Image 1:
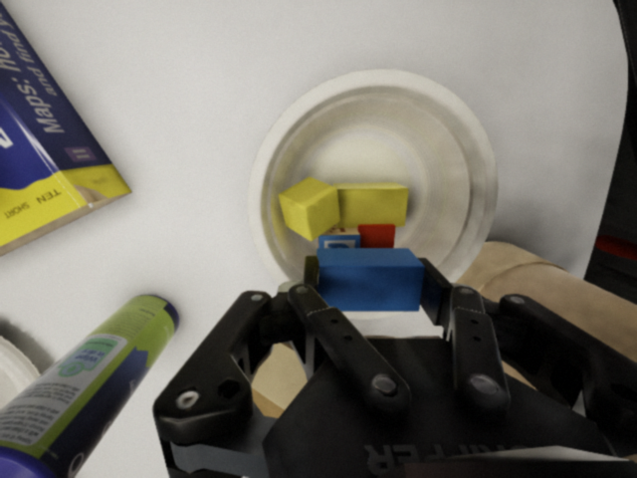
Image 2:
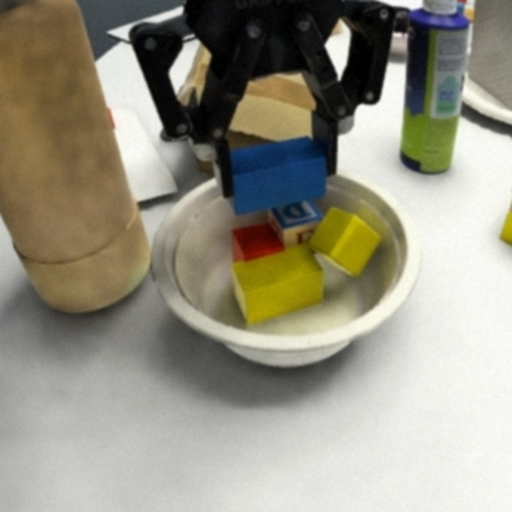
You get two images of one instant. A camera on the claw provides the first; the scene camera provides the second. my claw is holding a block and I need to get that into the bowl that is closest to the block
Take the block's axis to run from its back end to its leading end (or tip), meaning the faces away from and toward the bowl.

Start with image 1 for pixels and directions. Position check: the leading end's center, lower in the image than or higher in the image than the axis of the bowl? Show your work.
Leading end at (361, 268), bowl at (374, 211)
Gap along the axis ≈ 3.1 mm
Pushed straight in, it lands at (360, 266)
Its miss has a component of 54.1 px down in the image
Scale that way ≈ 1.49 px/mm
Offset = 54.1 / 1.49 = 36.3 mm
Answer: lower
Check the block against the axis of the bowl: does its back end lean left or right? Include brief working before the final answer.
Leading end at (361, 268)
20 mm back along its center line: (366, 282)
If it were straight, that would be at (368, 282)
The difference has a component of 1.8 px left
At about 1.71 px/mm, that's 1.8 / 1.71 = 1.1 mm
Its back end leans asin(1.1 / 20) = 3° that way, so its leading end points right
Answer: left
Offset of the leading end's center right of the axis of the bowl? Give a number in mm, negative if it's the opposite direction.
-6.8
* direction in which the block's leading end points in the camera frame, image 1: [0.00, -0.32, 0.95]
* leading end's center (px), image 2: (273, 193)
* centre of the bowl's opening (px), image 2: (285, 236)
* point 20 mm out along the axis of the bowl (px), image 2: (284, 208)
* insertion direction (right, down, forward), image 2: [0.19, 0.74, 0.65]
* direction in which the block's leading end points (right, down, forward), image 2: [0.14, 0.75, 0.64]
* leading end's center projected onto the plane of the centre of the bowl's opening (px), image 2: (274, 197)
